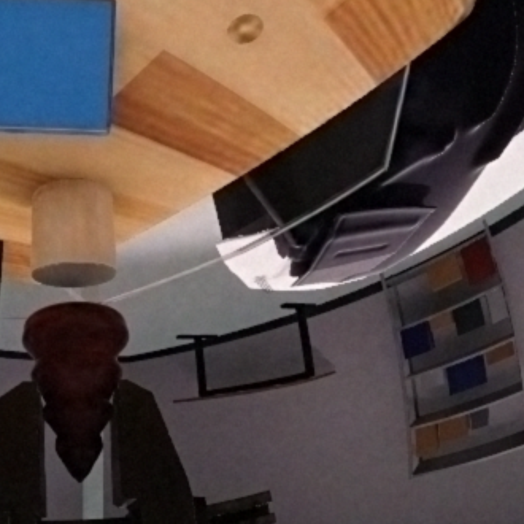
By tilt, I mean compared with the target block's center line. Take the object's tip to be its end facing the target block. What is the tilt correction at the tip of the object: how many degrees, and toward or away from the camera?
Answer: 13° toward the camera
